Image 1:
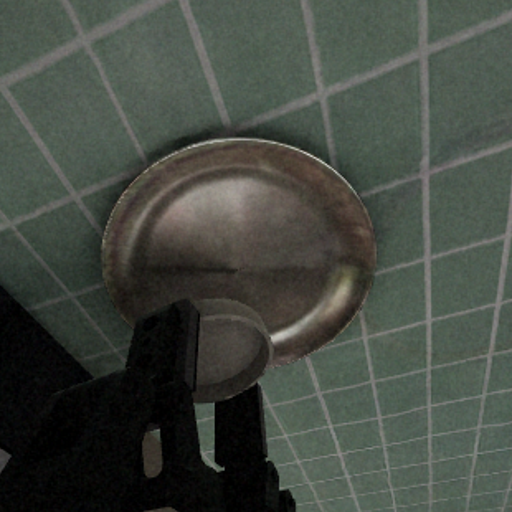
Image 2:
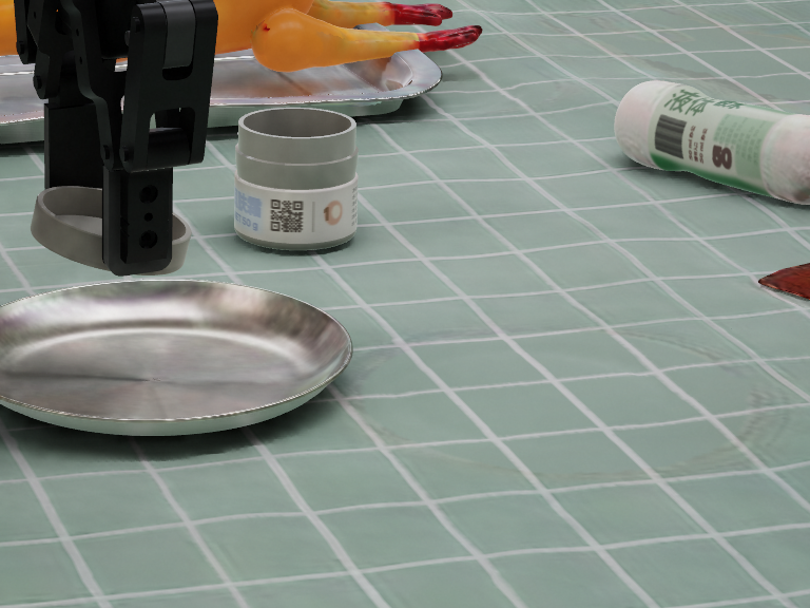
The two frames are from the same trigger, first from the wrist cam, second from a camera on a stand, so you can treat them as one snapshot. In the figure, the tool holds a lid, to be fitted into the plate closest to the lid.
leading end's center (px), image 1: [208, 345]
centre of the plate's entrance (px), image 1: [237, 284]
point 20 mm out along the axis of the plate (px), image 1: [237, 308]
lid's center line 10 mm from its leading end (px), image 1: [213, 361]
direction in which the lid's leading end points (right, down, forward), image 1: [-0.23, -0.62, 0.75]
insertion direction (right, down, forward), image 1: [-0.01, -0.64, 0.76]
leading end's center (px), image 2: [107, 246]
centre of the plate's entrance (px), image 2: [148, 349]
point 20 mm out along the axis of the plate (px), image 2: [148, 293]
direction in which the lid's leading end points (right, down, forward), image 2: [-0.25, 0.92, 0.30]
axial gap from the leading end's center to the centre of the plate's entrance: 38.2 mm
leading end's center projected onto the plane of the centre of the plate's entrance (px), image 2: [107, 353]
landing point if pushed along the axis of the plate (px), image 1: [211, 294]
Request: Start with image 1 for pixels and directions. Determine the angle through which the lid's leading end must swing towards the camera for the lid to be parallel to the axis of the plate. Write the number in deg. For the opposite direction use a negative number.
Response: 1.1
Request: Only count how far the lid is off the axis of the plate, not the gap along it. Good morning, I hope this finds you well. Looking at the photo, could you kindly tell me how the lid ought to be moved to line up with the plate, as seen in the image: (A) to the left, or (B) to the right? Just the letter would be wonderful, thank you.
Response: B
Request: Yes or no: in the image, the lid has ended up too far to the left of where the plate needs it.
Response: Yes
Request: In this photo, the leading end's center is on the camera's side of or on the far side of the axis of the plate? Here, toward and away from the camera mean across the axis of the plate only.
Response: far side
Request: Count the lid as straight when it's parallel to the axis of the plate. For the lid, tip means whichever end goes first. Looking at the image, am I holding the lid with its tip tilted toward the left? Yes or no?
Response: Yes
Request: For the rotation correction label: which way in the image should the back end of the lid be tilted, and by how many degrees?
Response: Left, 12.7°
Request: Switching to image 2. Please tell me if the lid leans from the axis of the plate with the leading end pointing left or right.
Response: left
